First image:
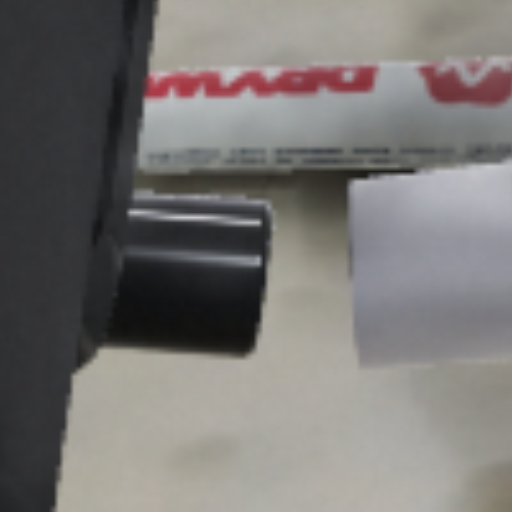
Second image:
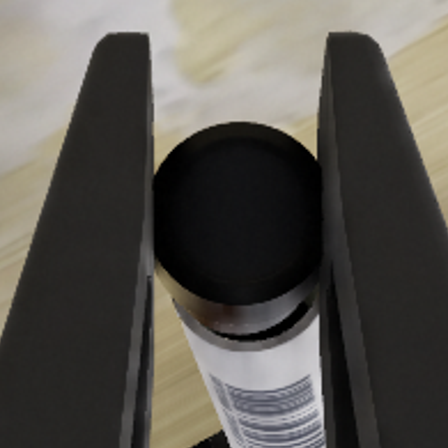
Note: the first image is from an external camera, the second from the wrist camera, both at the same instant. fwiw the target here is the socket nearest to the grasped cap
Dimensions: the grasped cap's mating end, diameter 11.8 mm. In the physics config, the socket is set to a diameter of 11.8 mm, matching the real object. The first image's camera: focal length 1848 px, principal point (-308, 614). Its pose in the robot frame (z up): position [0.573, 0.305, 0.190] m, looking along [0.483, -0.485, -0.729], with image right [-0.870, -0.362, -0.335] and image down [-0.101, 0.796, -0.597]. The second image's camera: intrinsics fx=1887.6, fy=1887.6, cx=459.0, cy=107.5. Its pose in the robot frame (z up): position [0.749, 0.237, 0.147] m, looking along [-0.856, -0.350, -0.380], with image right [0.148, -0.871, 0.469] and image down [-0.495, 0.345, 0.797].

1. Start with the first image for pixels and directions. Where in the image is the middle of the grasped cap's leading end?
(262, 280)
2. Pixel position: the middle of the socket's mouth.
(356, 276)
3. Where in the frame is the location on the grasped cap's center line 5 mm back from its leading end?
(194, 276)
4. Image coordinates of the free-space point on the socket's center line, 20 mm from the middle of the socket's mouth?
(87, 302)
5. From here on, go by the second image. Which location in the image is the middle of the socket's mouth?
(250, 274)
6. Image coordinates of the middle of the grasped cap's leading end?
(240, 264)
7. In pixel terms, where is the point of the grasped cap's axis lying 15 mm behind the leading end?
(240, 232)
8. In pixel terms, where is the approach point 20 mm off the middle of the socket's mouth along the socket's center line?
(225, 183)
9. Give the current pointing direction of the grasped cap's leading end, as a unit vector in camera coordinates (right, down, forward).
[-0.11, 0.24, 0.96]
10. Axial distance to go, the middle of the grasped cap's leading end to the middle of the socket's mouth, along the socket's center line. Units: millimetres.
6.5 mm
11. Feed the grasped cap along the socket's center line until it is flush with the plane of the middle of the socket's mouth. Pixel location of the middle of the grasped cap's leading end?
(248, 291)
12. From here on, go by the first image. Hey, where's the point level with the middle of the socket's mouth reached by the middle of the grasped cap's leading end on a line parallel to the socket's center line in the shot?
(354, 271)
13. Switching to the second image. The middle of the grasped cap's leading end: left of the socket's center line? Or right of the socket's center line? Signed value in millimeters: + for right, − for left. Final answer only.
-0.6
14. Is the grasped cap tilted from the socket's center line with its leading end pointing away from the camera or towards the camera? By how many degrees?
away, 13°
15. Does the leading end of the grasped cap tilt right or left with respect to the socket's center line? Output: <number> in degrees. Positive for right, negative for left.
-3
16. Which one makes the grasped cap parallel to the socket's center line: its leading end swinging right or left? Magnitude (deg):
right, 3°
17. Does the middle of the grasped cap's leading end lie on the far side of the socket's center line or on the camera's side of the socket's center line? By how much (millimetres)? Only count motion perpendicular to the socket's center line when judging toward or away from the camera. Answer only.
camera's side, 1.4 mm
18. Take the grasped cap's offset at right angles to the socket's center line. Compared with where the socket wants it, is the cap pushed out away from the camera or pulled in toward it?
Pulled in
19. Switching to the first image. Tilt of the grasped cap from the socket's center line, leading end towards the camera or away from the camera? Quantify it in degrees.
away, 9°
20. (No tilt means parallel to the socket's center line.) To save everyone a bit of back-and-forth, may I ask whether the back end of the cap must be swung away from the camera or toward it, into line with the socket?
Away
